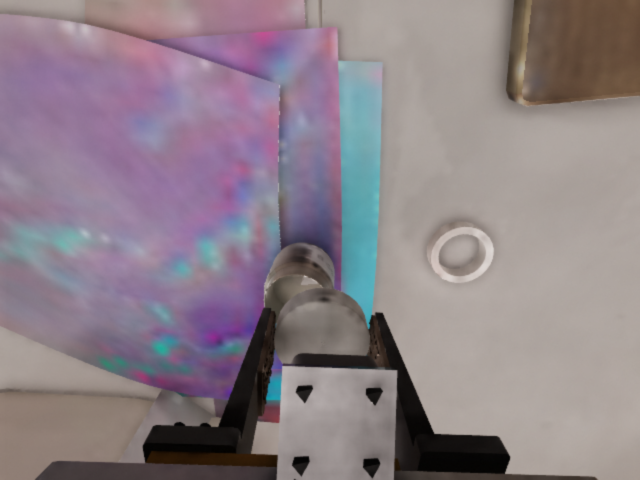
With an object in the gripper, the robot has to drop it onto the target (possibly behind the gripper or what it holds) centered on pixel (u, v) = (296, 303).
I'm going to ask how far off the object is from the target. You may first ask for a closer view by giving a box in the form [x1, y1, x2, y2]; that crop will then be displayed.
[200, 210, 440, 450]
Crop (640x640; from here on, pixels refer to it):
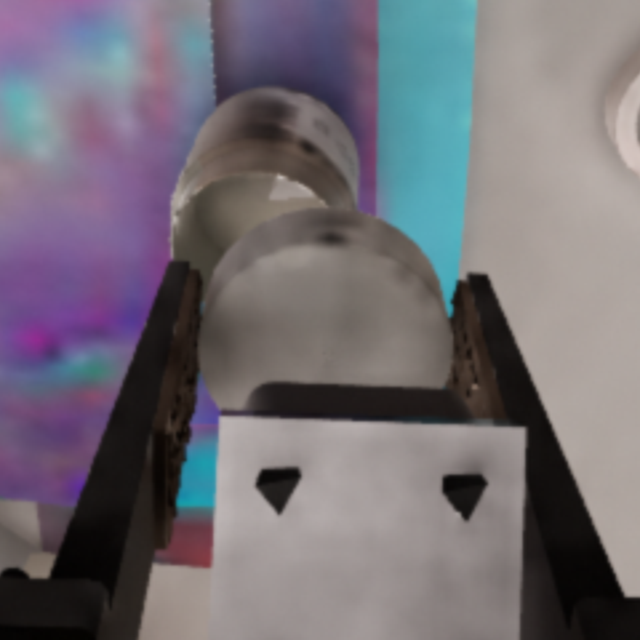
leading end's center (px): (324, 311)
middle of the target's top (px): (257, 249)
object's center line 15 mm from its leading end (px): (325, 355)
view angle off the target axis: 32 degrees
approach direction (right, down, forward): [0.05, -0.36, 0.93]
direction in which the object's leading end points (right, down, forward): [-0.01, -0.34, 0.94]
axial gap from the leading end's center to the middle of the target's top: 41 mm
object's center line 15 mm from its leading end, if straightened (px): (321, 357)
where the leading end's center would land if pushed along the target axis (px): (332, 214)
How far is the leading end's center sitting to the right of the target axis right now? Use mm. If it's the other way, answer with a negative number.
17
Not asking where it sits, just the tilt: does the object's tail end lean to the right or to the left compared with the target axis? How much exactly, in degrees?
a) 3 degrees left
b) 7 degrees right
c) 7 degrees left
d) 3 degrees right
d
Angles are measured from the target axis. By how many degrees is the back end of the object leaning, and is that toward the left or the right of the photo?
3°, toward the right.
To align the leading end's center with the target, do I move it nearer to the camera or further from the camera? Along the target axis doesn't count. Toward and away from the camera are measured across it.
further
